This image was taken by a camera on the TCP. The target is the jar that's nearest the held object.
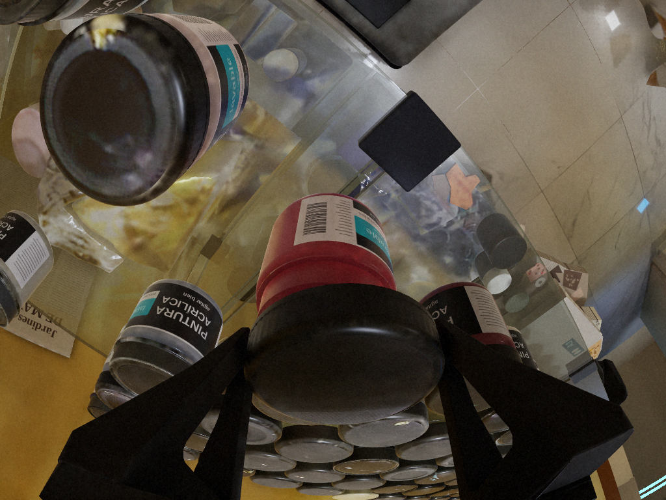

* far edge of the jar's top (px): (326, 370)
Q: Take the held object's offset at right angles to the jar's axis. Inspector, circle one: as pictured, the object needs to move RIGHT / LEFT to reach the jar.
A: Left
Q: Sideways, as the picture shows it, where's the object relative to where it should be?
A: Too far right
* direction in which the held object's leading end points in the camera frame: [-0.02, -0.59, 0.81]
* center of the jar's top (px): (325, 333)
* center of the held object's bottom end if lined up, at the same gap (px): (324, 373)
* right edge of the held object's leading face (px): (434, 348)
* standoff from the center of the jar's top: 21.0 mm
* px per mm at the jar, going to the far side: 1.4
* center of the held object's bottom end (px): (343, 353)
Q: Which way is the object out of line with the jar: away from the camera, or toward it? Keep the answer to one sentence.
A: It is out of line toward the camera.
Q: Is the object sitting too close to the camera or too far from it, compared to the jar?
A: Too close
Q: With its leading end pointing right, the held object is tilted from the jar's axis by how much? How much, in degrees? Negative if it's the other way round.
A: -1.4
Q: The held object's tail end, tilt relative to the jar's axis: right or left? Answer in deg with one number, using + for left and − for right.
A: -1.4
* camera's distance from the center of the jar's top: 14.3 cm
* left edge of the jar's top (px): (256, 331)
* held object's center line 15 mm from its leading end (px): (345, 388)
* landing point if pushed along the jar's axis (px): (342, 311)
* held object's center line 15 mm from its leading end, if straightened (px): (344, 389)
